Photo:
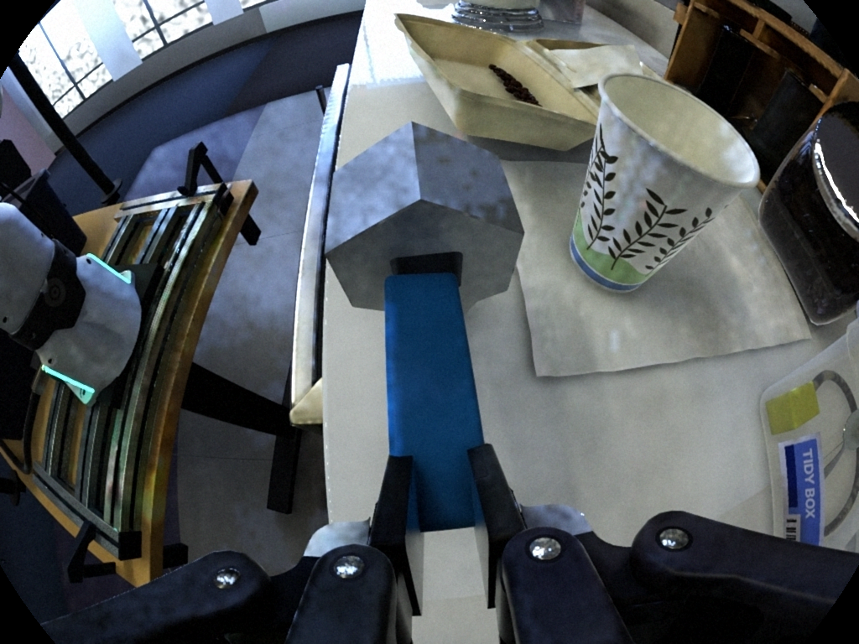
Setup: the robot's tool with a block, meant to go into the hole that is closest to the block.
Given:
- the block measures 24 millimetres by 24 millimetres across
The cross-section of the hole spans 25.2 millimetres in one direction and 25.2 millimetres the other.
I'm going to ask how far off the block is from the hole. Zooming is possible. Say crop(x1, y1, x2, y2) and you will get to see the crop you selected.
crop(270, 190, 680, 600)
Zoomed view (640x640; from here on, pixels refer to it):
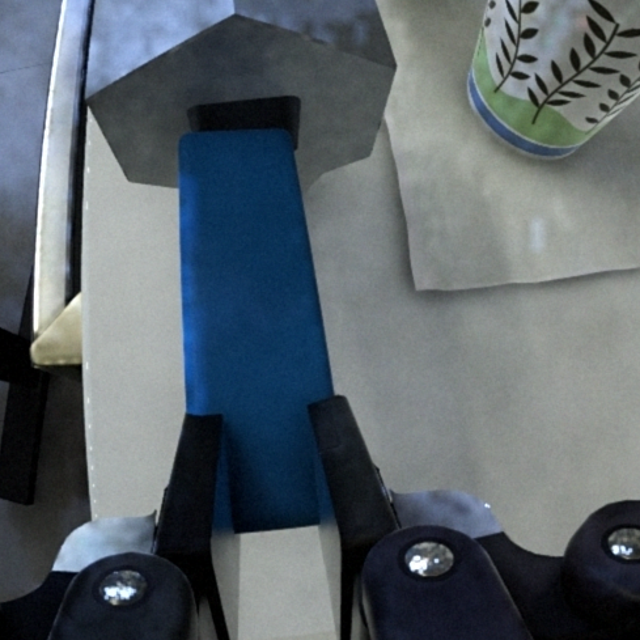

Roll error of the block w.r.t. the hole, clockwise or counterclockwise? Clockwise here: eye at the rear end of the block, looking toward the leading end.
clockwise

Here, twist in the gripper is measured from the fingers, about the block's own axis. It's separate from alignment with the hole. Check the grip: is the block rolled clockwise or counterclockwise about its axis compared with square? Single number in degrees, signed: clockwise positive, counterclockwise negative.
6

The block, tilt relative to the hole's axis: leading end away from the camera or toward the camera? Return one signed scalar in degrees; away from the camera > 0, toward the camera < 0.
10

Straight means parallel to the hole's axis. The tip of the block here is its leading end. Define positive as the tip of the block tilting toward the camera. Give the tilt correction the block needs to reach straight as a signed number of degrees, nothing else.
10

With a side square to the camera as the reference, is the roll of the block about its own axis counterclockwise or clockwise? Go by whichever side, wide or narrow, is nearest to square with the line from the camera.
clockwise

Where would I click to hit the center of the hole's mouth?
(246, 131)

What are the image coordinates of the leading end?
(233, 161)

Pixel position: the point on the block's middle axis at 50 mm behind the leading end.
(254, 378)

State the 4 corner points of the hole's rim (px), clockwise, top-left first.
(184, 106), (301, 94), (297, 152), (199, 162)

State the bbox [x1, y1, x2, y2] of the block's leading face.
[178, 124, 290, 194]

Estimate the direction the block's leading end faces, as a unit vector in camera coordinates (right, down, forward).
[-0.09, -0.82, 0.56]

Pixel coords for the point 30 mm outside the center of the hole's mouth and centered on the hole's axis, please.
(259, 251)

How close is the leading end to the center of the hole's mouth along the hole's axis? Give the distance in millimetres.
8.1 mm

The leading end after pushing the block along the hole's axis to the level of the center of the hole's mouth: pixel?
(230, 131)
